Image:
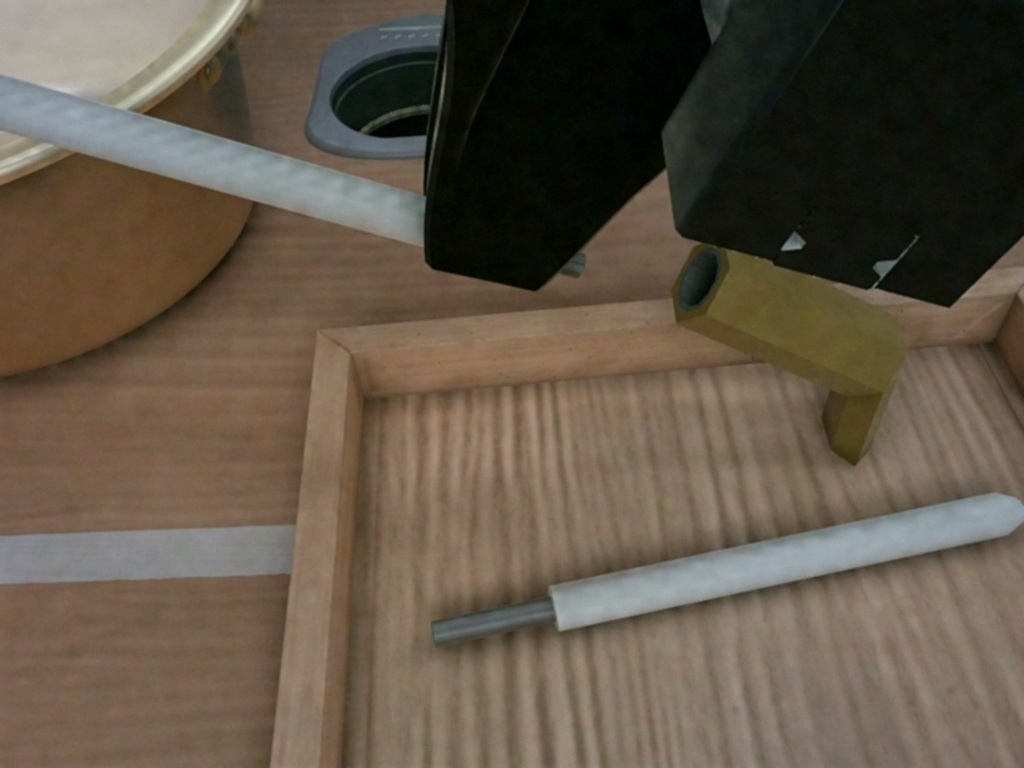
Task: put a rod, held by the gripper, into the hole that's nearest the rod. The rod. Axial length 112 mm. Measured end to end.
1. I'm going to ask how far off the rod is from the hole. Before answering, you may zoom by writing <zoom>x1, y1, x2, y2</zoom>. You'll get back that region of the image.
<zoom>520, 160, 780, 420</zoom>
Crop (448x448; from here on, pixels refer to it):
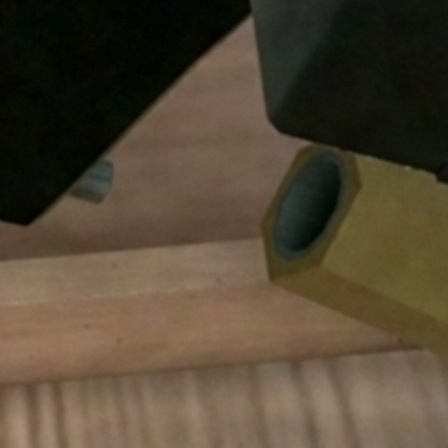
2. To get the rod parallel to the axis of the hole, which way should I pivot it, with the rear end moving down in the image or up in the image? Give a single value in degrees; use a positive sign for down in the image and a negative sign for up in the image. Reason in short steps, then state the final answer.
Leading end at [106, 183]
10 mm back along its center line: [14, 157]
If it were straight, that would be at [21, 146]
The difference has a component of 12.9 px down in the image
At about 10.06 px/mm, that's 12.9 / 10.06 = 1.3 mm
Its rear end leans asin(1.3 / 10) = 7° that way, so its leading end points up in the image
Answer: -7
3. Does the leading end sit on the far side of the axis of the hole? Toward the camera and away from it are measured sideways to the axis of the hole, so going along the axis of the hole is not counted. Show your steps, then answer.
Leading end at [106, 183], hole at [308, 205]
Gap along the axis ≈ 17.7 mm
Pushed straight in, it lands at [247, 243]
Its miss has a component of 39.6 px away from the camera
Scale that way ≈ 4.68 px/mm
Offset = 39.6 / 4.68 = 8.5 mm
Answer: Yes
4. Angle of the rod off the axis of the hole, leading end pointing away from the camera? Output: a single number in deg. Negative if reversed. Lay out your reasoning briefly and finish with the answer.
Leading end at [106, 183]
10 mm back along its center line: [14, 157]
If it were straight, that would be at [21, 146]
The difference has a component of 3.7 px away from the camera
At about 3.32 px/mm, that's 3.7 / 3.32 = 1.1 mm
Its rear end leans asin(1.1 / 10) = 6° that way, so its leading end points towards the camera
Answer: -6
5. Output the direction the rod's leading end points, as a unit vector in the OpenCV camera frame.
[0.94, 0.23, 0.24]
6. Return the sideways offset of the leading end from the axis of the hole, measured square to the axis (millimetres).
10.4
